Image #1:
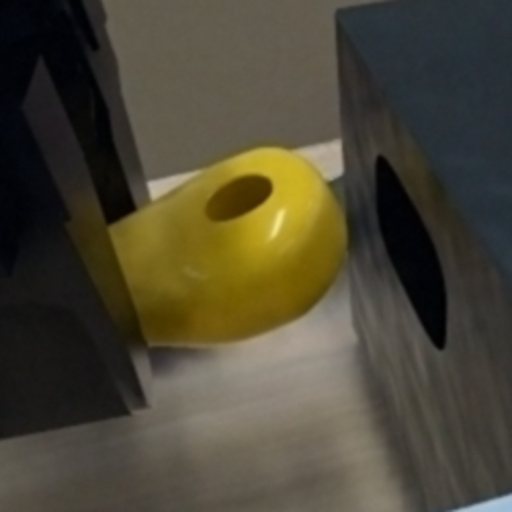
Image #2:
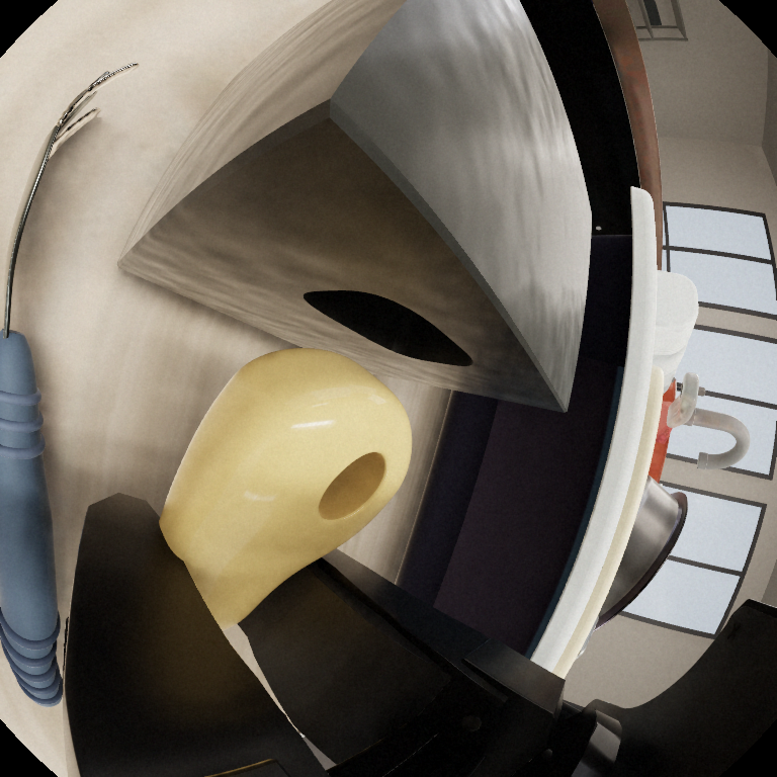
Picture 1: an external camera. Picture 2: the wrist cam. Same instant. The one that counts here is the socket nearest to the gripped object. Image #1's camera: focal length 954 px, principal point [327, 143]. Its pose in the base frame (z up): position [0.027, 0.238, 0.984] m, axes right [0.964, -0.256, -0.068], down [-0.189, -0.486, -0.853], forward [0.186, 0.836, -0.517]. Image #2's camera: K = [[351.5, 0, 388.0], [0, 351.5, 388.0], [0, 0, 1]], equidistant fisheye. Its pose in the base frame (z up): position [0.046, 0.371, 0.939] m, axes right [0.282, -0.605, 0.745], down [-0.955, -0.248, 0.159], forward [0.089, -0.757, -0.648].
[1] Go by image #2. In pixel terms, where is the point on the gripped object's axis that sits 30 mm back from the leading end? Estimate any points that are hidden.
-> [242, 549]
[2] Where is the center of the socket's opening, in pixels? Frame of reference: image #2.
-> [396, 333]
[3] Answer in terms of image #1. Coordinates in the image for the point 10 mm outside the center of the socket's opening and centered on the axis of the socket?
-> [335, 264]
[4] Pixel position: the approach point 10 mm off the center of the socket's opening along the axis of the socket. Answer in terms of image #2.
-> [376, 400]
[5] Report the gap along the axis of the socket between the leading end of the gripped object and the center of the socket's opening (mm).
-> 7.4 mm
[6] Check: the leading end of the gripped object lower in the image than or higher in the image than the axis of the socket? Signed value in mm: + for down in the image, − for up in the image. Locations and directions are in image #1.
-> -7.6
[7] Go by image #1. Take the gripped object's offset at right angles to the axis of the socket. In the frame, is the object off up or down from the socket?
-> up
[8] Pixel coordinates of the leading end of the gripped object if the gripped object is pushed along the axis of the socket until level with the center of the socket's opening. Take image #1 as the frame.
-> [390, 194]
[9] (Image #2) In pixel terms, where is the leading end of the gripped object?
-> [370, 372]
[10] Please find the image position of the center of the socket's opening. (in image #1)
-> [407, 248]
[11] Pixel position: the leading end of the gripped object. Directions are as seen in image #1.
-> [338, 205]
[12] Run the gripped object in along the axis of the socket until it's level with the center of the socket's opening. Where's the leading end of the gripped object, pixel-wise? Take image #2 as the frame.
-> [387, 315]
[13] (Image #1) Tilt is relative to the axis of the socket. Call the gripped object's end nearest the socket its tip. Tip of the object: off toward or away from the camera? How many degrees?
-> Toward, 19°
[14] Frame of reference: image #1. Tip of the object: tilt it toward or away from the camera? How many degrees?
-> Away, 19°
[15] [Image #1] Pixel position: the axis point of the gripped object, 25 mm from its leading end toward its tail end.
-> [172, 270]
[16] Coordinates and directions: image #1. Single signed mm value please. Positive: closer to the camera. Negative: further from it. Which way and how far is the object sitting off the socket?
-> -3.1
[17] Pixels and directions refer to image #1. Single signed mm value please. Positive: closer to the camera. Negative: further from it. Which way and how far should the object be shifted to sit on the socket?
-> 3.1
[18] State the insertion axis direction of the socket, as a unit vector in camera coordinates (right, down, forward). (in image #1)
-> [0.96, -0.19, 0.19]
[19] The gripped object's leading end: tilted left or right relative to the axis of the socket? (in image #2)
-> Right
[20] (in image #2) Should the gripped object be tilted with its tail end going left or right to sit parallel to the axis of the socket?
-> Right
